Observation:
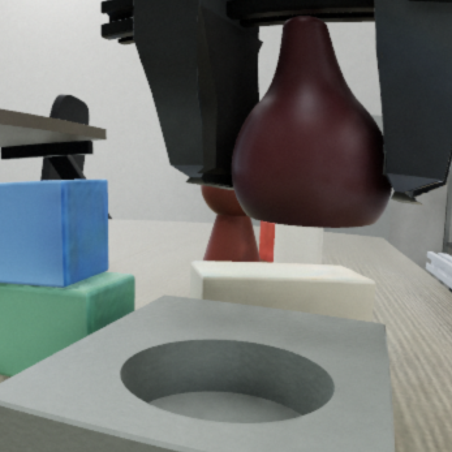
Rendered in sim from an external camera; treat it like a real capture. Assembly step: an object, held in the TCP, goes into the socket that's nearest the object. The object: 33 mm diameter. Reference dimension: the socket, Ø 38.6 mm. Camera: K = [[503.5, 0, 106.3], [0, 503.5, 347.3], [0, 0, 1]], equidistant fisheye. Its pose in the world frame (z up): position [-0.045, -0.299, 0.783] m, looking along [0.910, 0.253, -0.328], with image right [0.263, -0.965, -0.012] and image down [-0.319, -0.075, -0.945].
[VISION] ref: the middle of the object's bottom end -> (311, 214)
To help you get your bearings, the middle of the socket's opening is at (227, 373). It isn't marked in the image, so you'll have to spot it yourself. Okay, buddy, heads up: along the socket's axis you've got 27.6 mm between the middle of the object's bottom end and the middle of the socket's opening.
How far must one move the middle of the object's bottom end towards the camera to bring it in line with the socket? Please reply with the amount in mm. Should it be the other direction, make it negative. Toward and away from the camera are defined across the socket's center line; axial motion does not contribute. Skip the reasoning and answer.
+22.0

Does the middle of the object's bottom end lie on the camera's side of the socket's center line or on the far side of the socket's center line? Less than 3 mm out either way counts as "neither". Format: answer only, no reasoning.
far side

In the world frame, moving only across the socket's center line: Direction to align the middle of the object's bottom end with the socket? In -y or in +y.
+y

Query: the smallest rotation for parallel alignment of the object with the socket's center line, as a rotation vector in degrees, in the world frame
[3, 6, 0]

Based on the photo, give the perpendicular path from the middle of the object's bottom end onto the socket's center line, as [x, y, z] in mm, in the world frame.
[-21.0, 15.5, 0.0]

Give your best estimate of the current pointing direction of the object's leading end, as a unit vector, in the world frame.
[0.10, -0.05, -0.99]

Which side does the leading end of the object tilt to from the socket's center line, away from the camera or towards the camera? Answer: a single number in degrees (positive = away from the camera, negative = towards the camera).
+6

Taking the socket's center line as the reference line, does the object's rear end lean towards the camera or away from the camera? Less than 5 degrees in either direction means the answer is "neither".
towards

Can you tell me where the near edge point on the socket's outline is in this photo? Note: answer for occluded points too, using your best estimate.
(212, 421)

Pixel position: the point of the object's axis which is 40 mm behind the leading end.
(304, 20)

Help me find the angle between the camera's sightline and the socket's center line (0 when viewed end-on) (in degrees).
68 degrees

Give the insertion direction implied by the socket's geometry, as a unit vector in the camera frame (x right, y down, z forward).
[0.01, 0.94, 0.33]

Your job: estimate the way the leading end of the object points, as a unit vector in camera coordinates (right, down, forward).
[0.09, 0.91, 0.41]

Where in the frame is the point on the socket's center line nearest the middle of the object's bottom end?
(236, 216)

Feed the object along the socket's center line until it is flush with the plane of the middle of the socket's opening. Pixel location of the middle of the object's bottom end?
(301, 343)

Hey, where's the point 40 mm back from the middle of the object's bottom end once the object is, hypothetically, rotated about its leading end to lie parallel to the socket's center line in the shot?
(311, 25)
